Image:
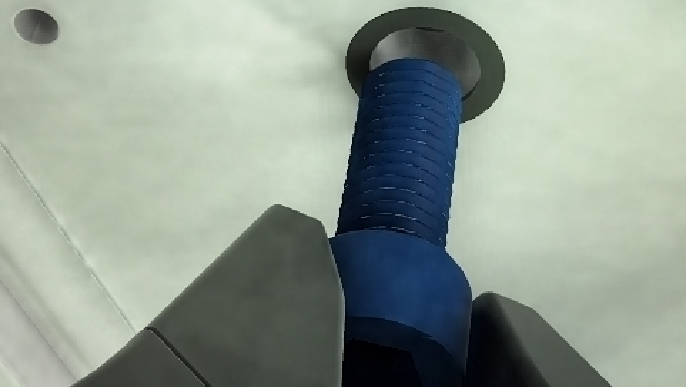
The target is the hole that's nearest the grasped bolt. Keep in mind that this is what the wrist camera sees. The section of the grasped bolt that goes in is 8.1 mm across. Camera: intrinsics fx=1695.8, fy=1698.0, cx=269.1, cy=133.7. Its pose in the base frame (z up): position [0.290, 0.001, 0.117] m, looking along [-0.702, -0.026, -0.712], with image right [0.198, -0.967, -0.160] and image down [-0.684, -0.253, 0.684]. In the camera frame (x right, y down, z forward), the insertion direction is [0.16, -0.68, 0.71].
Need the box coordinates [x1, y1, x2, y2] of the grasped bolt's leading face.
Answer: [361, 56, 462, 131]

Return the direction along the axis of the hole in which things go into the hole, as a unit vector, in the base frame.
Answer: [0.00, 0.00, -1.00]

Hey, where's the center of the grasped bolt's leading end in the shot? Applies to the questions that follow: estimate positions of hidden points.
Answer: [411, 94]

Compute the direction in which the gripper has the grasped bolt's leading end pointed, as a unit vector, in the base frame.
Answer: [0.01, 0.00, -1.00]

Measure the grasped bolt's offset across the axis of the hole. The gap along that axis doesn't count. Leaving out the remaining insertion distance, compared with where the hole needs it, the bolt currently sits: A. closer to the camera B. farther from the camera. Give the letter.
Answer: B

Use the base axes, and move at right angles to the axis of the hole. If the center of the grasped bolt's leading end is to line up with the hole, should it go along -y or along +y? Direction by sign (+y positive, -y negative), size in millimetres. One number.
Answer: -0.5

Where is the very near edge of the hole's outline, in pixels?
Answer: [431, 27]

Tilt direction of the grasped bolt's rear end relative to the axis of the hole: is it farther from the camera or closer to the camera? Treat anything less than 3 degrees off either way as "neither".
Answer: neither

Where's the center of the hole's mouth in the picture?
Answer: [424, 69]

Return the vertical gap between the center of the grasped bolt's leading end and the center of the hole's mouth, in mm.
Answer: 1.5 mm

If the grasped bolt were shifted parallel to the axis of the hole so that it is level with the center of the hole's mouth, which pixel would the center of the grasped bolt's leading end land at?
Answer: [413, 82]

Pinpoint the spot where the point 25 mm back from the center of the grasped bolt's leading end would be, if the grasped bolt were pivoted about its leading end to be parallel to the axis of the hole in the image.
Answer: [375, 336]

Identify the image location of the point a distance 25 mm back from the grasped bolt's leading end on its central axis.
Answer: [376, 338]

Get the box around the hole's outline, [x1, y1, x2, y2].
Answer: [369, 27, 480, 110]

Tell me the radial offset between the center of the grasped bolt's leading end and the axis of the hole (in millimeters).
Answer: 1.7 mm
